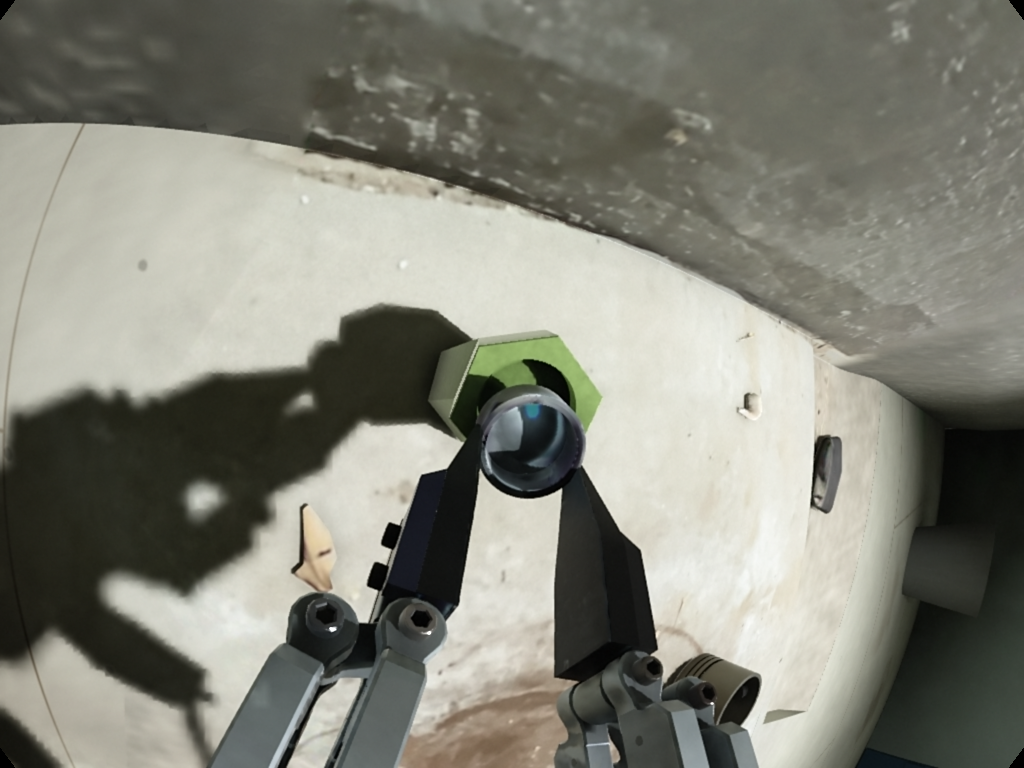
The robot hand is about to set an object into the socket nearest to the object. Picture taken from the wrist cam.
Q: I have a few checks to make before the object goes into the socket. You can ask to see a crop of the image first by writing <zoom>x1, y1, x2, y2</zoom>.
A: <zoom>360, 310, 620, 570</zoom>
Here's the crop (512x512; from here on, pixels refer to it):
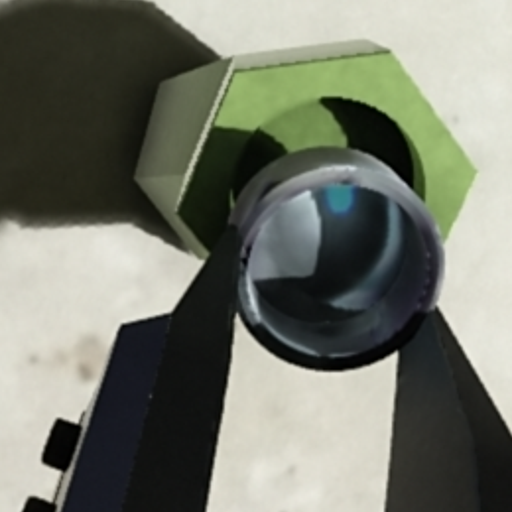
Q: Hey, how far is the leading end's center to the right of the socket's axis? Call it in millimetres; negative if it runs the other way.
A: -3.3
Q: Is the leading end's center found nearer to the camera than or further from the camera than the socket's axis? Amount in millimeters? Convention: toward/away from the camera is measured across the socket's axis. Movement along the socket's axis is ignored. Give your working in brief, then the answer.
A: Leading end at (323, 240), socket at (329, 194)
Gap along the axis ≈ 4.1 mm
Pushed straight in, it lands at (320, 232)
Its miss has a component of 33.3 px further from the camera
Scale that way ≈ 6.15 px/mm
Offset = 33.3 / 6.15 = 5.4 mm
Answer: 5.4 mm further
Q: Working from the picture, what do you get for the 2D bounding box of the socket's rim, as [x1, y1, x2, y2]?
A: [230, 96, 425, 286]
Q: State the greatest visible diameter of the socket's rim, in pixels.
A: 197
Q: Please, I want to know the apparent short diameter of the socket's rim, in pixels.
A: 187
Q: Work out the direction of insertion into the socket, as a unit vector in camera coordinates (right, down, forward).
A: [-0.07, -0.19, 0.98]
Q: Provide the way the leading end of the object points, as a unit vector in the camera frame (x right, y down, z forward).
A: [-0.10, -0.18, 0.98]
